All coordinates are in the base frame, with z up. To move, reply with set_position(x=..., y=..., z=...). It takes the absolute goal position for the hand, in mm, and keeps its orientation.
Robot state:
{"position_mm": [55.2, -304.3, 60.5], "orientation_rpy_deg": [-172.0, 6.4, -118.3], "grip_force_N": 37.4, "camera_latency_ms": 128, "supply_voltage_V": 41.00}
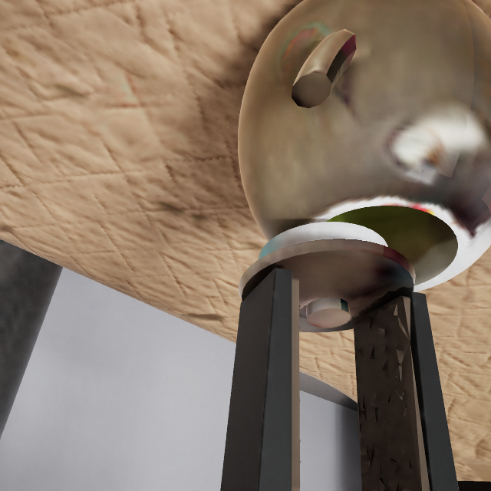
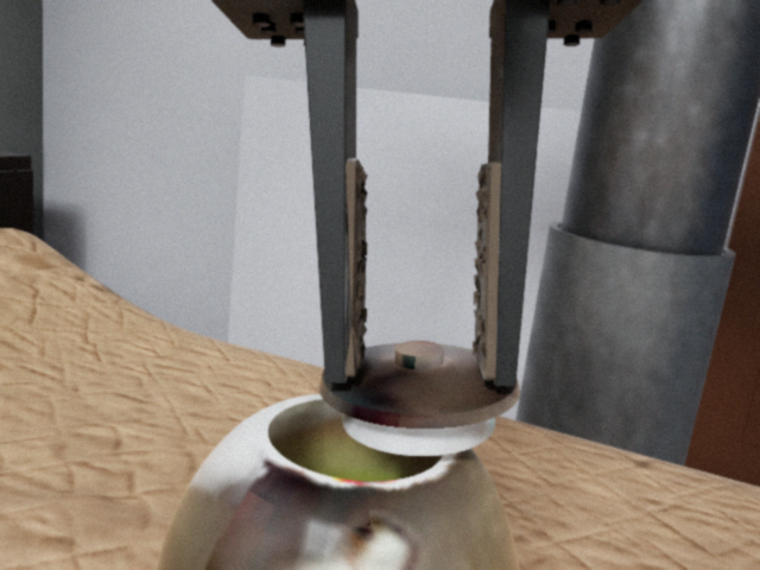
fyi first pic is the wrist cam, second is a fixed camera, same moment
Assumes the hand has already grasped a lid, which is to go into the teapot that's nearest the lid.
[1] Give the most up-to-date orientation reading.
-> [-172.0, 6.4, -118.3]

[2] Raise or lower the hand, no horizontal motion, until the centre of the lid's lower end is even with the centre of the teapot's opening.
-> set_position(x=55.2, y=-304.3, z=58.0)
